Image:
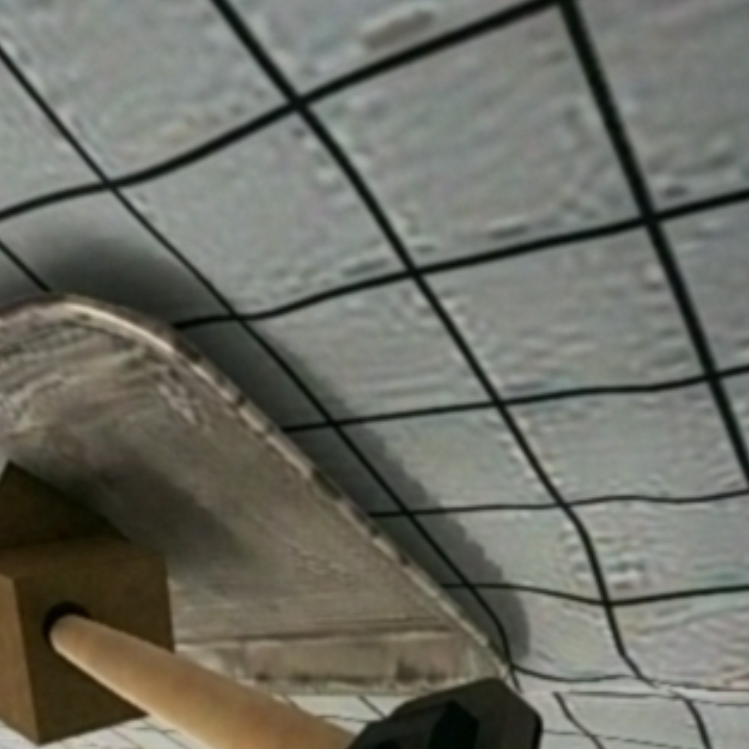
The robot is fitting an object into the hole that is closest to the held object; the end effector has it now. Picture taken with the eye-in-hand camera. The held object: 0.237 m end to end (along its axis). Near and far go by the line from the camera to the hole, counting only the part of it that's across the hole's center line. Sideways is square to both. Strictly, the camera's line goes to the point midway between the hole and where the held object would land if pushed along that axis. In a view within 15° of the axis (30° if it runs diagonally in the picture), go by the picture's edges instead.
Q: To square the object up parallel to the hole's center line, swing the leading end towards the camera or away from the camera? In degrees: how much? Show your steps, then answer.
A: If it were straight, the object would be seen about 26° from end-on
It's seen about 17° from end-on
Its tail end leans 26 - 17 = 9° towards the camera, so its leading end points away from the camera
So: towards, 9°
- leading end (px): (71, 634)
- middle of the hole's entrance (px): (68, 626)
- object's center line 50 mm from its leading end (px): (126, 663)
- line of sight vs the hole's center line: 26°
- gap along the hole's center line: 4.0 mm
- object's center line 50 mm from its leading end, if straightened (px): (155, 673)
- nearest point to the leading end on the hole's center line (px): (73, 629)
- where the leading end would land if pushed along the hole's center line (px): (65, 632)
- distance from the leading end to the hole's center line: 1.7 mm
